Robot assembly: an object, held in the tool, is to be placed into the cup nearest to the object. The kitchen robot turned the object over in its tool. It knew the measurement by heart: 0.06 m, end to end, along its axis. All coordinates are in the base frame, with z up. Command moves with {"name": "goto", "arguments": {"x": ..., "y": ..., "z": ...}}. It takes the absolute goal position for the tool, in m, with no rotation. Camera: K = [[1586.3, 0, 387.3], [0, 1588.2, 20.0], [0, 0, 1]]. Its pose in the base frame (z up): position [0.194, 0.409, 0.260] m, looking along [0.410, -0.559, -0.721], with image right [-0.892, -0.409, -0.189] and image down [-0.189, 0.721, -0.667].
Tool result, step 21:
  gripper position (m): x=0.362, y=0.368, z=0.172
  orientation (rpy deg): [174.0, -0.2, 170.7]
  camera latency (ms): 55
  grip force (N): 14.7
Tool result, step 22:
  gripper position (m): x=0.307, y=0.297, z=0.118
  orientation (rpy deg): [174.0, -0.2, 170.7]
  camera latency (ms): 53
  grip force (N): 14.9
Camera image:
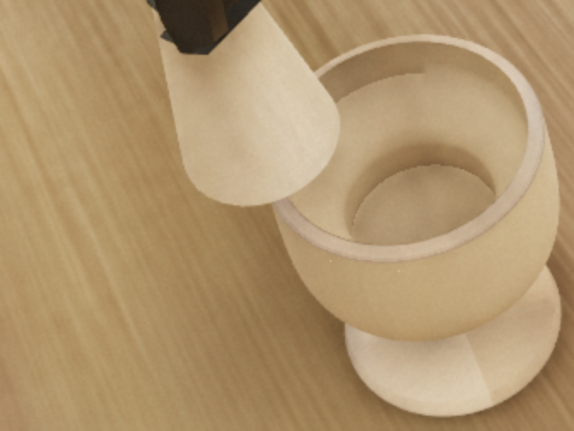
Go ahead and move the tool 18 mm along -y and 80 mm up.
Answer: {"name": "goto", "arguments": {"x": 0.307, "y": 0.279, "z": 0.198}}
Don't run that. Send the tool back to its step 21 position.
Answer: {"name": "goto", "arguments": {"x": 0.362, "y": 0.368, "z": 0.172}}
